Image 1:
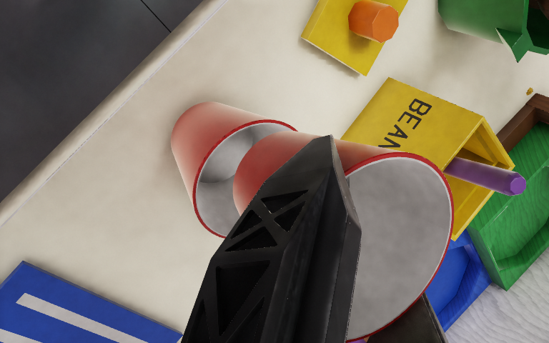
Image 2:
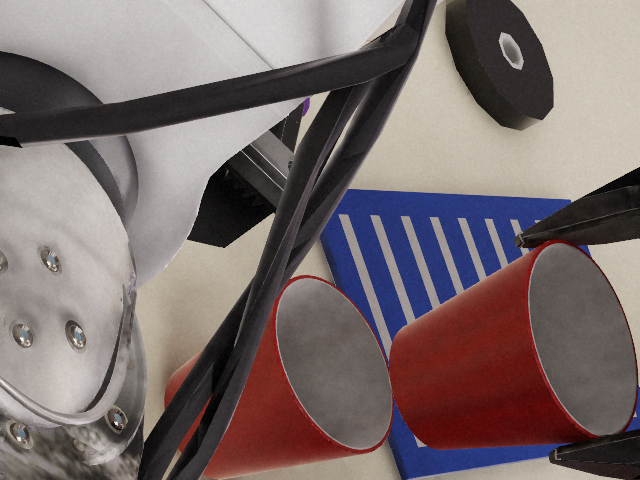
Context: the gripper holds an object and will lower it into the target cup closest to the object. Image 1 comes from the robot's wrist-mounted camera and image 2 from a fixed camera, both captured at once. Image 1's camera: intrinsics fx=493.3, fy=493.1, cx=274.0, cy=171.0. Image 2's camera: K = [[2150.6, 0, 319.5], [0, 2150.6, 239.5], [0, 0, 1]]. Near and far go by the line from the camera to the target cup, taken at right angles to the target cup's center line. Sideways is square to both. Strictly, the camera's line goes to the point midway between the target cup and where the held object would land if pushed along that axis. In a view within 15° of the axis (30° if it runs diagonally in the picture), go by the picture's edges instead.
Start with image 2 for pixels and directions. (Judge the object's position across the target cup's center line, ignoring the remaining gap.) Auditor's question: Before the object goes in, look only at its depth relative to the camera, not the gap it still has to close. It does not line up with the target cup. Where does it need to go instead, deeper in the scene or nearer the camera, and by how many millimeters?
Deeper in the scene, 9.6 mm
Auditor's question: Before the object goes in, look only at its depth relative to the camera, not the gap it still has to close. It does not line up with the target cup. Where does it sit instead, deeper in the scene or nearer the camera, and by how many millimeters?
Nearer the camera, 9.6 mm
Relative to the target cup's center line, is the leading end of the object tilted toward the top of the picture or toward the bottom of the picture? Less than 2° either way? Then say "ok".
Up
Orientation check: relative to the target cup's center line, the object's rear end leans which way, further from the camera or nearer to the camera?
Nearer
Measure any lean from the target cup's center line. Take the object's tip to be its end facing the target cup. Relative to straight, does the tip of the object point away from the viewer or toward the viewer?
away
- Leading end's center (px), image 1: (280, 180)
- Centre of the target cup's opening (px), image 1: (255, 182)
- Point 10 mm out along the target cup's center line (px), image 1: (267, 194)
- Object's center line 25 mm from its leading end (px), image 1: (321, 212)
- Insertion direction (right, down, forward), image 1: [-0.51, -0.43, 0.75]
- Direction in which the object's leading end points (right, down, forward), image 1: [-0.46, -0.35, 0.81]
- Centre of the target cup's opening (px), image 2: (335, 362)
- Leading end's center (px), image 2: (427, 386)
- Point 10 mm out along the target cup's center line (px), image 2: (363, 350)
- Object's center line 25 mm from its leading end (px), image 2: (503, 363)
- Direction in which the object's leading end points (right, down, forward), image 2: [-0.78, 0.28, 0.56]
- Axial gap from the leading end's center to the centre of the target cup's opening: 29.6 mm
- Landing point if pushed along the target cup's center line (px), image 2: (342, 423)
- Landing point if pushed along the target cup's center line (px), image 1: (240, 146)
